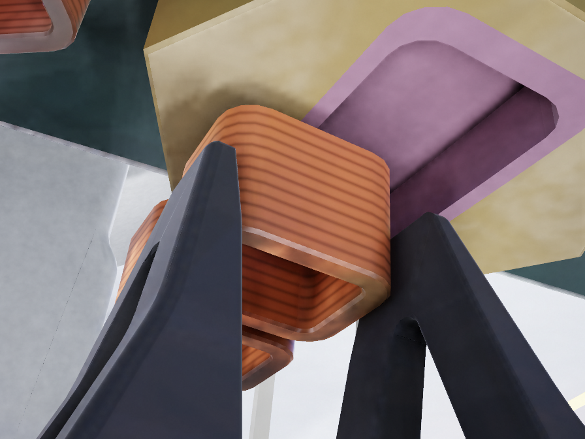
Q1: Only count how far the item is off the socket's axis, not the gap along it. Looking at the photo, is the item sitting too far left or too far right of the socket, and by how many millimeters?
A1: Too far left, 24.2 mm
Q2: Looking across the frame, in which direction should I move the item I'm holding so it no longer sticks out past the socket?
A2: To the right.
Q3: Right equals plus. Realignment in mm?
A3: 24.2 mm
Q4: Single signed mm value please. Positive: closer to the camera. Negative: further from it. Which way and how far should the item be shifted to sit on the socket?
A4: 6.2
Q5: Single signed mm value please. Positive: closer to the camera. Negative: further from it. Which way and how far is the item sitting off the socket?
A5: -6.2
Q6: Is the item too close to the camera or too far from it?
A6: Too far
